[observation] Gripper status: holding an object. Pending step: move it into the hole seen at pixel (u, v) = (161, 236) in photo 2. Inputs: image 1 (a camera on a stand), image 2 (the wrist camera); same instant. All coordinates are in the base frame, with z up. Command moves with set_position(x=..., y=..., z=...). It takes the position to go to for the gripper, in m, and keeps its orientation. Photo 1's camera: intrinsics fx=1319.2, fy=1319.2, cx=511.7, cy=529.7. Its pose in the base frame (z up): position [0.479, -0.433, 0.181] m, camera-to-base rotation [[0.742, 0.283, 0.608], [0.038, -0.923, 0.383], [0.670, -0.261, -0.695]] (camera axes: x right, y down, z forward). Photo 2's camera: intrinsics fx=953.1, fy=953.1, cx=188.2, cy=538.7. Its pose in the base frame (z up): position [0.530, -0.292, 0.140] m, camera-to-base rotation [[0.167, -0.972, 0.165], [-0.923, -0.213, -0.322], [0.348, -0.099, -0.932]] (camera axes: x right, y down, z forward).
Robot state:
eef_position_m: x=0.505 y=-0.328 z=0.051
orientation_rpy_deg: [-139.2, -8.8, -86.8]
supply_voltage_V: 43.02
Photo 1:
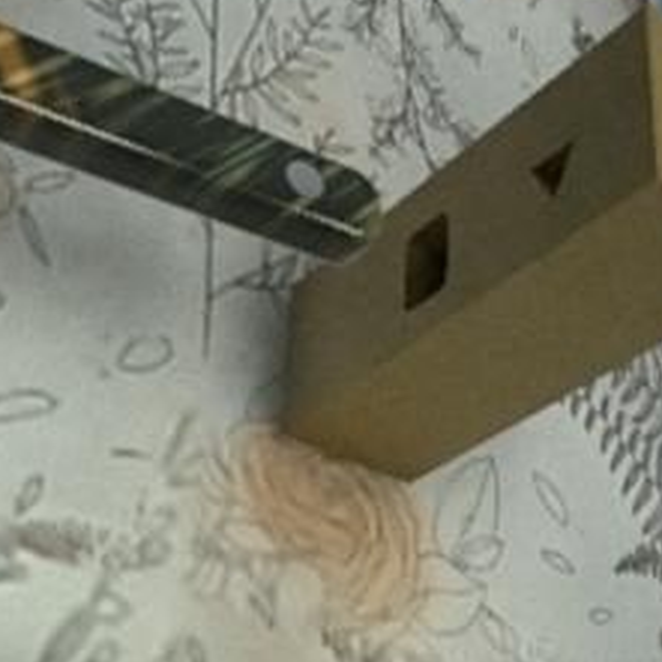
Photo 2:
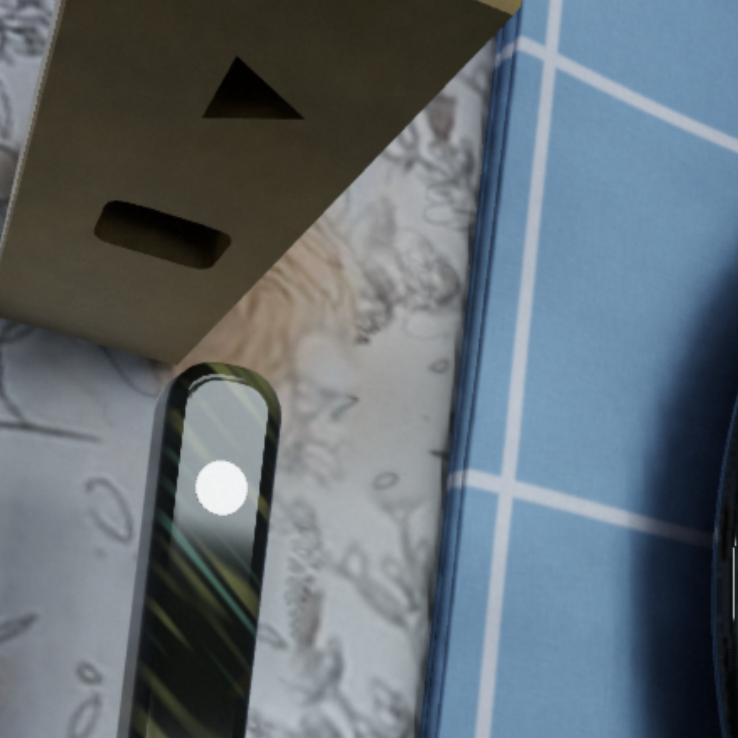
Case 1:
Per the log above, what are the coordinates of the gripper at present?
x=0.505 y=-0.328 z=0.051
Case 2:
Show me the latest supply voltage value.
43.02 V
